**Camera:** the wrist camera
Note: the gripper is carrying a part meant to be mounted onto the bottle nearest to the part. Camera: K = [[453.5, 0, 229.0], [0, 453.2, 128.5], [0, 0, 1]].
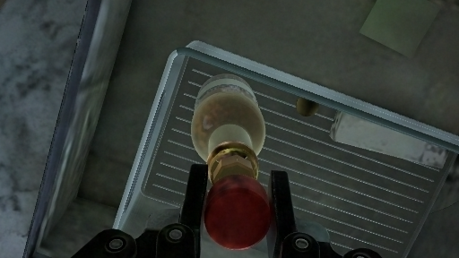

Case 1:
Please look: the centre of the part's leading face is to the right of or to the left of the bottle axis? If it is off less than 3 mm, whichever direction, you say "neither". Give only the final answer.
neither

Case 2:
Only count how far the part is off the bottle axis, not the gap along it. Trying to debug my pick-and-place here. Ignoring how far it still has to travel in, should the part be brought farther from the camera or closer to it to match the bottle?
Farther

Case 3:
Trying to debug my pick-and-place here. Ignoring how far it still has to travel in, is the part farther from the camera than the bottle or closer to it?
Closer

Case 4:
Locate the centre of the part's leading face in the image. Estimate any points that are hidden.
(237, 203)

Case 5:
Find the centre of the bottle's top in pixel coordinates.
(235, 182)

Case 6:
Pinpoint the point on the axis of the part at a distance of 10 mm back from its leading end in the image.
(237, 215)

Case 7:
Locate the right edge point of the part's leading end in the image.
(269, 200)

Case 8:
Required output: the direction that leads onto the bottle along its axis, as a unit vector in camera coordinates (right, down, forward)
[-0.03, -0.26, 0.97]

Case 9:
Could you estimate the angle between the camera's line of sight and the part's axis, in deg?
25

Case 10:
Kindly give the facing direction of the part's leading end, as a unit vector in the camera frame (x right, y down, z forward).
[-0.01, -0.27, 0.96]

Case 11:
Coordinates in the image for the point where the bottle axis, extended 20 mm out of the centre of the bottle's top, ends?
(237, 200)

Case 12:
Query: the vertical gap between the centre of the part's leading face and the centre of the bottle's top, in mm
31.0

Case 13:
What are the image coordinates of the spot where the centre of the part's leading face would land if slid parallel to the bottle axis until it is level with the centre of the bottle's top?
(234, 175)

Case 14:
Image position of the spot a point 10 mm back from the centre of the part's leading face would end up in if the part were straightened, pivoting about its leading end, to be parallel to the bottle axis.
(238, 215)
